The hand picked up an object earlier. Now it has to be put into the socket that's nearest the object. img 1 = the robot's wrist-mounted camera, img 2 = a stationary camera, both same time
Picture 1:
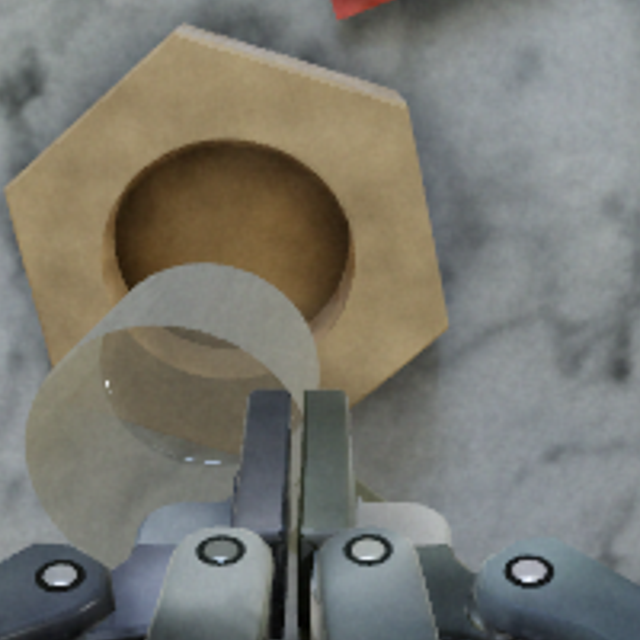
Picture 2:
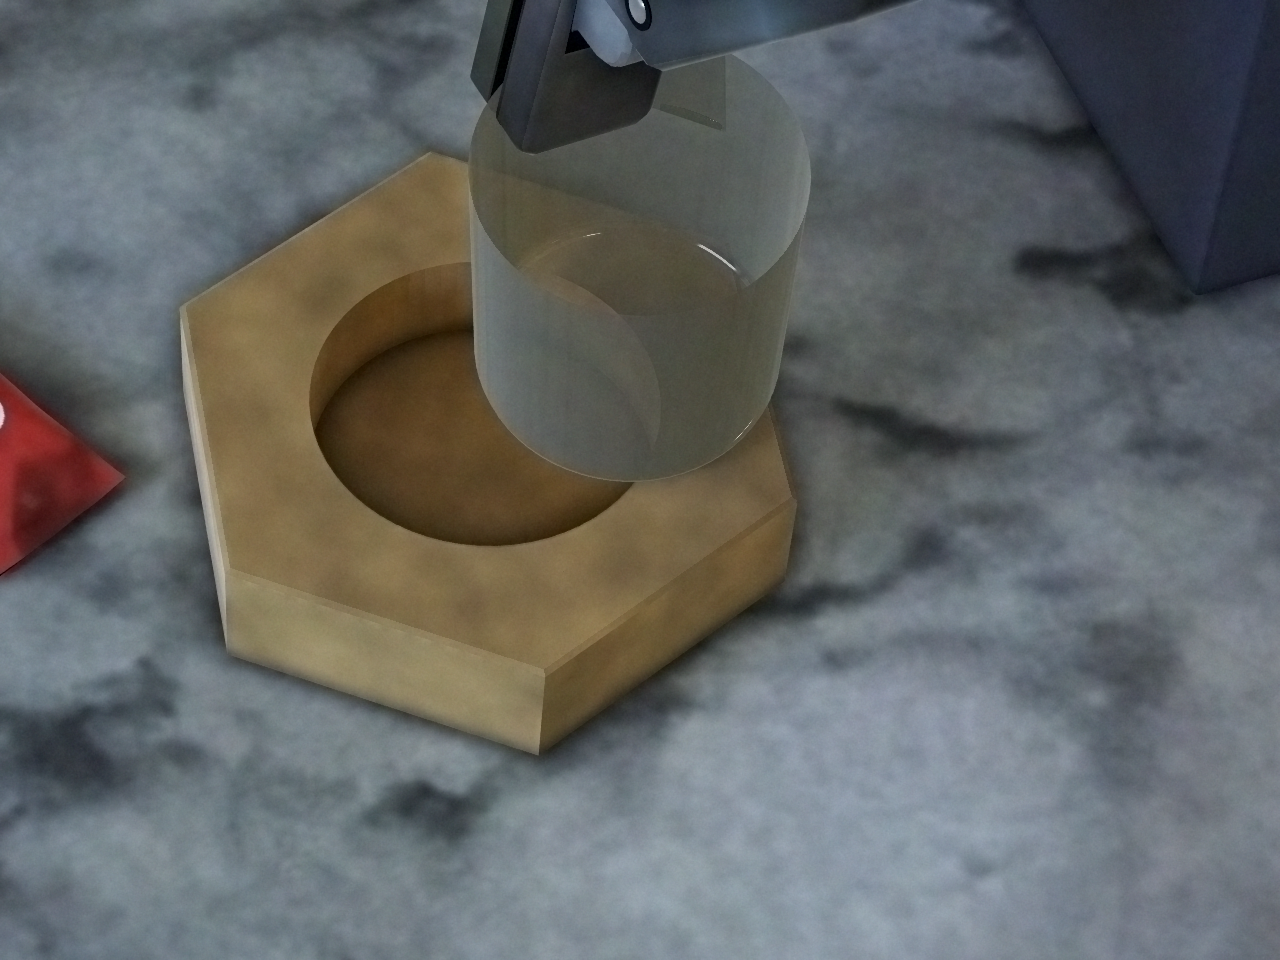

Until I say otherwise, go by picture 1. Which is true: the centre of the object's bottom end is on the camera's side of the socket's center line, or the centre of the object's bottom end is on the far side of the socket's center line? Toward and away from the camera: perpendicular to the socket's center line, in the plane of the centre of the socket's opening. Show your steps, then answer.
Picture 1: leading end at x=209, y=365, socket at x=227, y=263
Picture 2: leading end at x=627, y=354, socket at x=485, y=400
Let g be the gap along the axis, d the offset away from picture 1's camera, and s the offset to the right in picture 1
s ≈ -0.1 mm
In picture 1 it looks 21.0 mm out along the axis: 0.3 g + 0.95 d = 21.0
In picture 2 it looks 7.6 mm out along the axis: 0.59 g + 0.29 d + 0.75 s = 7.6
Solving: g = 2.5 mm, d = 21.3 mm
Final answer: Far side

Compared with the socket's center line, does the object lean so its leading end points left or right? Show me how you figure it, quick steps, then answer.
Leading end at x=209, y=365
30 mm back along its center line: x=184, y=421
If it were straight, that would be at x=197, y=432
The difference has a component of 14.8 px left
At about 5.84 px/mm, that's 14.8 / 5.84 = 2.5 mm
Its back end leans asin(2.5 / 30) = 5° that way, so its leading end points right
Final answer: Right

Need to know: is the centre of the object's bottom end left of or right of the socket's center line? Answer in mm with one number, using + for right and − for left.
-0.1

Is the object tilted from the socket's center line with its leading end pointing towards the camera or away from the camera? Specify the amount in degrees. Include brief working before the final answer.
Leading end at x=209, y=365
30 mm back along its center line: x=184, y=421
If it were straight, that would be at x=197, y=432
The difference has a component of 8.8 px towards the camera
At about 5.07 px/mm, that's 8.8 / 5.07 = 1.7 mm
Its back end leans asin(1.7 / 30) = 3° that way, so its leading end points away from the camera
Final answer: 3° away

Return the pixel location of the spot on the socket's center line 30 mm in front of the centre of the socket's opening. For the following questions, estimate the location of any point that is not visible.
x=218, y=315

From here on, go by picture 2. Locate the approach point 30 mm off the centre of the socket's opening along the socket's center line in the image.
x=492, y=270

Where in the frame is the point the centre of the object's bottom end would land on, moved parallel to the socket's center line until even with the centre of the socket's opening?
x=625, y=366

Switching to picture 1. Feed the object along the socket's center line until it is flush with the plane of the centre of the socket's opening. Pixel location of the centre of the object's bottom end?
x=210, y=360
